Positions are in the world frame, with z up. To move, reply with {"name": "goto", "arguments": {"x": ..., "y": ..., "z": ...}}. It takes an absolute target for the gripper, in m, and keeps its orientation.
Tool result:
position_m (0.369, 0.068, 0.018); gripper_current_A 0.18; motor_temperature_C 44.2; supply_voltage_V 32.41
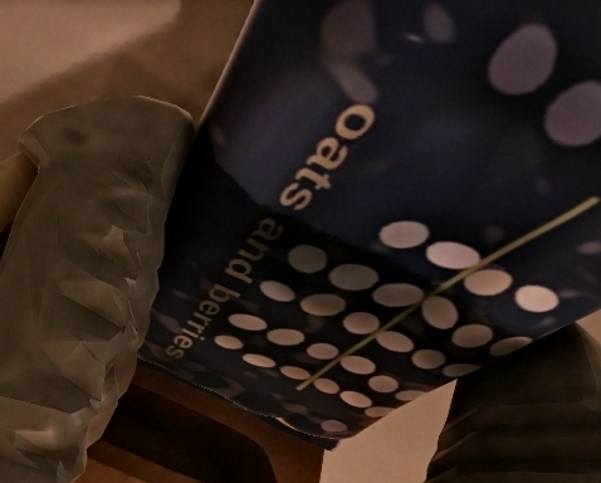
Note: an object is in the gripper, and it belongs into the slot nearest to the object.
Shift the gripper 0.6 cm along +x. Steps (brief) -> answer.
Now at (0.369, 0.068, 0.018)
Move by (0.006, 0.000, 0.000)
x: 0.369 + 0.006 = 0.375
y: 0.068 + 0.000 = 0.068
z: 0.018 + 0.000 = 0.018
So: {"name": "goto", "arguments": {"x": 0.375, "y": 0.068, "z": 0.018}}
